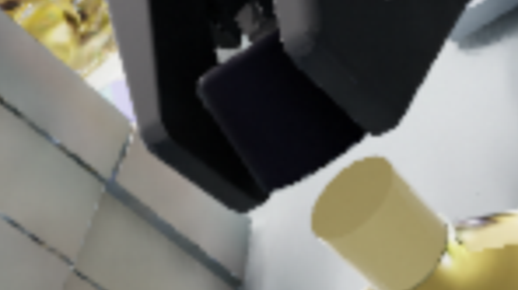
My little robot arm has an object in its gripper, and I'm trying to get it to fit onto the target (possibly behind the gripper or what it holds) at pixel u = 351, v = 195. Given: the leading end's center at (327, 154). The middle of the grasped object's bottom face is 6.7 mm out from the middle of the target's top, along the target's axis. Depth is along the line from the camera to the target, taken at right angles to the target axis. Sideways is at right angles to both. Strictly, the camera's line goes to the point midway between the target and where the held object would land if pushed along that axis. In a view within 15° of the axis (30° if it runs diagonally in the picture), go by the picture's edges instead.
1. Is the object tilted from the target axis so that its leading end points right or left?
Left
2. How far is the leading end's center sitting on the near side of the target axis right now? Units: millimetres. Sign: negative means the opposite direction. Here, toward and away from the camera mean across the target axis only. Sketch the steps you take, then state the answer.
Leading end at (327, 154), target at (351, 195)
Gap along the axis ≈ 6.7 mm
Pushed straight on, it lands at (363, 191)
Its miss has a component of 5.9 px to the near side
Scale that way ≈ 4.85 px/mm
Offset = 5.9 / 4.85 = 1.2 mm
Answer: +1.2
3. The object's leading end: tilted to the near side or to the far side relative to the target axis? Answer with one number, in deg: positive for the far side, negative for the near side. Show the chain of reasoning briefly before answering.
If it were straight, the object would be seen about 61° from end-on
It's seen about 82° from end-on
Its back end leans 82 - 61 = 21° to the far side, so its leading end points to the near side
Answer: -21
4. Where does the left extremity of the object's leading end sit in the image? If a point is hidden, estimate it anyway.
(265, 196)
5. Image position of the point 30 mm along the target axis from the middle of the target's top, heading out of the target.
(159, 2)
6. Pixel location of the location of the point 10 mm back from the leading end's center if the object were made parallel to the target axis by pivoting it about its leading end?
(267, 92)
